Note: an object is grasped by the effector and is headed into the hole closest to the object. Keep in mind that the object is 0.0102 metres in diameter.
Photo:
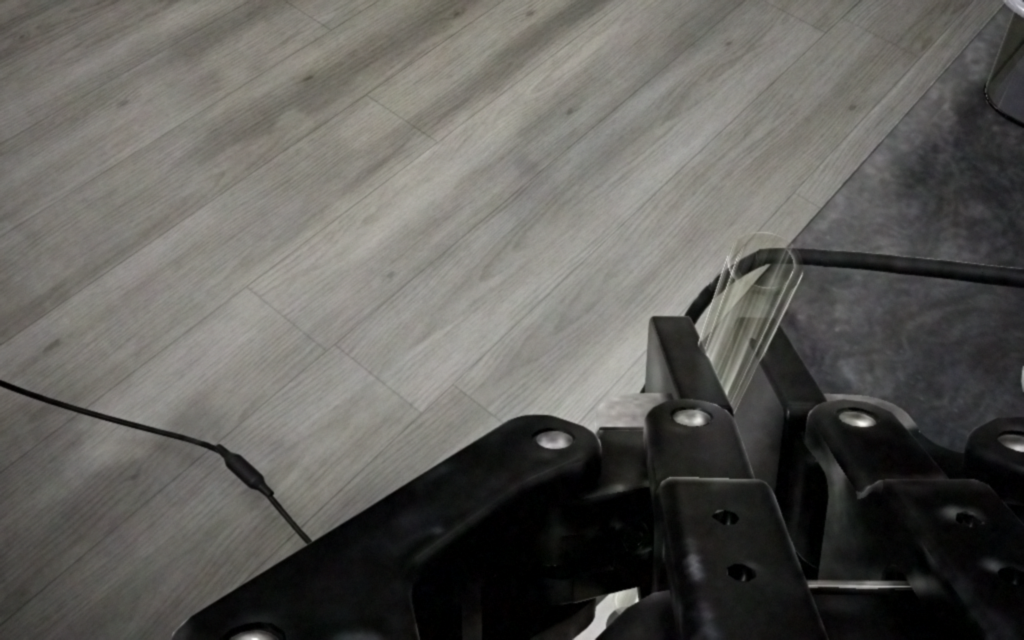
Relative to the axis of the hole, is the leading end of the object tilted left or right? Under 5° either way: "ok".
left

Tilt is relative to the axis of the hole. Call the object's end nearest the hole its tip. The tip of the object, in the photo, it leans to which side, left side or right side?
left

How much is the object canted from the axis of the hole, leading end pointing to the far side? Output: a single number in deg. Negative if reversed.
24

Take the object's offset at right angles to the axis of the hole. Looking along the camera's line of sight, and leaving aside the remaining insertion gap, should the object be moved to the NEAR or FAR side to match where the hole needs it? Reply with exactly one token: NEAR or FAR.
NEAR

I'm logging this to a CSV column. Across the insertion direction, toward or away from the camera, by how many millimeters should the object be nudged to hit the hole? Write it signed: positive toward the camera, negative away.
5.1
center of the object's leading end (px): x=628, y=601
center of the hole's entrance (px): x=624, y=624
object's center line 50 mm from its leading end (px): x=644, y=562
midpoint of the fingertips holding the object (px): x=708, y=367
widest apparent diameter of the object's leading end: 33 px
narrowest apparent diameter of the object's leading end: 31 px
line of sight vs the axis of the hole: 32°
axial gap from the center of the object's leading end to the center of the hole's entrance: 2.6 mm
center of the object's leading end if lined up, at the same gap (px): x=622, y=620
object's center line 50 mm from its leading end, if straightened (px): x=585, y=515
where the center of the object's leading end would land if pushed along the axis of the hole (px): x=630, y=605
